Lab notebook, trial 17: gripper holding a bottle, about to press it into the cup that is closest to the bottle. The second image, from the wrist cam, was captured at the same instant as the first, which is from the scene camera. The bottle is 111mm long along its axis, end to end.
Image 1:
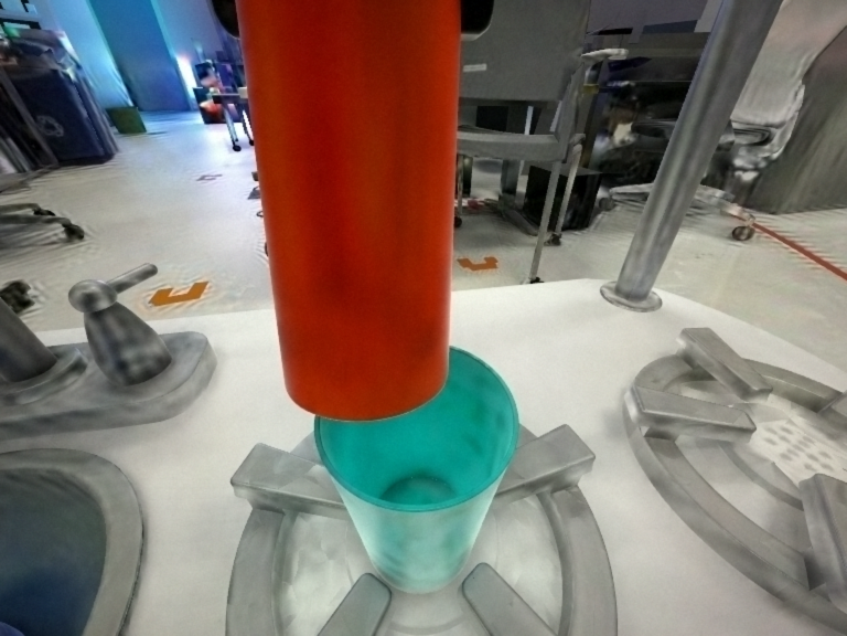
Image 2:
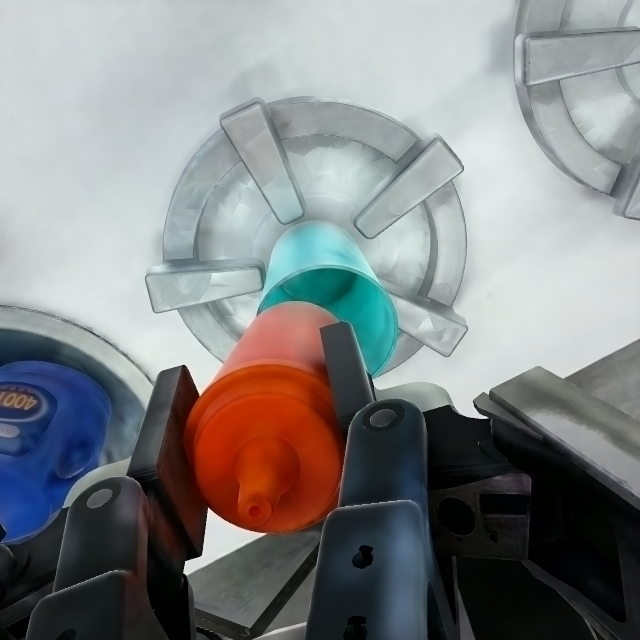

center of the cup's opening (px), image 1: (417, 405)
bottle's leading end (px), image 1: (369, 374)
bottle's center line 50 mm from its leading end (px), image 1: (357, 124)
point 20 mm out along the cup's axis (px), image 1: (416, 342)
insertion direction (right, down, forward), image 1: [0.00, 0.81, 0.59]
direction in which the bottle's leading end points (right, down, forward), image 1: [-0.02, 0.93, 0.36]
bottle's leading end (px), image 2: (296, 354)
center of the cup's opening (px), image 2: (326, 333)
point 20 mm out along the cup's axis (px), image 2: (331, 361)
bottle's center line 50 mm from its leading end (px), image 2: (286, 402)
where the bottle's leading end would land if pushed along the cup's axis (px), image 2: (295, 341)
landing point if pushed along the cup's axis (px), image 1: (373, 402)
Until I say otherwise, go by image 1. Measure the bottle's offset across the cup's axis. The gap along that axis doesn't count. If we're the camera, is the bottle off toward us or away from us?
away from us
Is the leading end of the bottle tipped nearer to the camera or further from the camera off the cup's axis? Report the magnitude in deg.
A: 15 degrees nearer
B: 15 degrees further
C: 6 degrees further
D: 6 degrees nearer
A
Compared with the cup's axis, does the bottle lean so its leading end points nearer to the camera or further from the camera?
nearer
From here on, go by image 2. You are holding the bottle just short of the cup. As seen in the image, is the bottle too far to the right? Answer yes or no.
No
